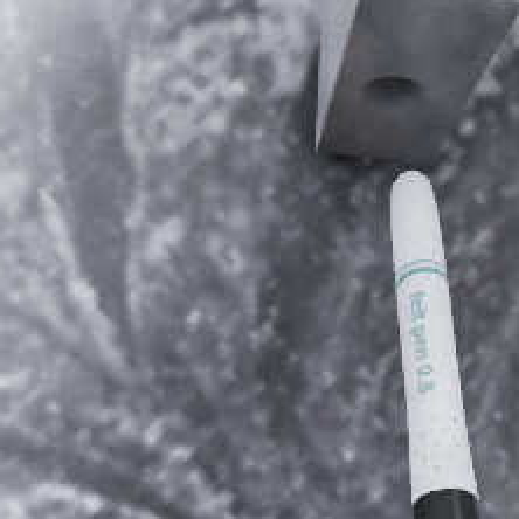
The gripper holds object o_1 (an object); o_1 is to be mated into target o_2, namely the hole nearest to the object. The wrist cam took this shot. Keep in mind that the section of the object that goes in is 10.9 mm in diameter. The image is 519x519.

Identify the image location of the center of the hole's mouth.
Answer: (393, 93)

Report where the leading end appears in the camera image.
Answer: (410, 180)

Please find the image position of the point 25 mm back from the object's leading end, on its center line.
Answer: (419, 262)

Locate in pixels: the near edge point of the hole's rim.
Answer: (393, 77)

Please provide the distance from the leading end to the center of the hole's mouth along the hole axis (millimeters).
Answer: 14.8

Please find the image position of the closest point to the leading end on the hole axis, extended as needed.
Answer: (389, 164)

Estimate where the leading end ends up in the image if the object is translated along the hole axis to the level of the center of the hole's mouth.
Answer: (413, 112)

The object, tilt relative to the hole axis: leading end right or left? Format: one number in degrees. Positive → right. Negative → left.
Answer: -6.3

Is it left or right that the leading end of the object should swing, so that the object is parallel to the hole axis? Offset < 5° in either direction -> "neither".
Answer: right

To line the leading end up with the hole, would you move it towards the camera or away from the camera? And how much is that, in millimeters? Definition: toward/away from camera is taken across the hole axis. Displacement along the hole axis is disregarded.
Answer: 9.2 mm towards

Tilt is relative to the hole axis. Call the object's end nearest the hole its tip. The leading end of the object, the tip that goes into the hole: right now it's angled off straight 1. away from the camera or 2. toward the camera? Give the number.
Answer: 1

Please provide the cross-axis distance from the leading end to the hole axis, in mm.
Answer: 10.4
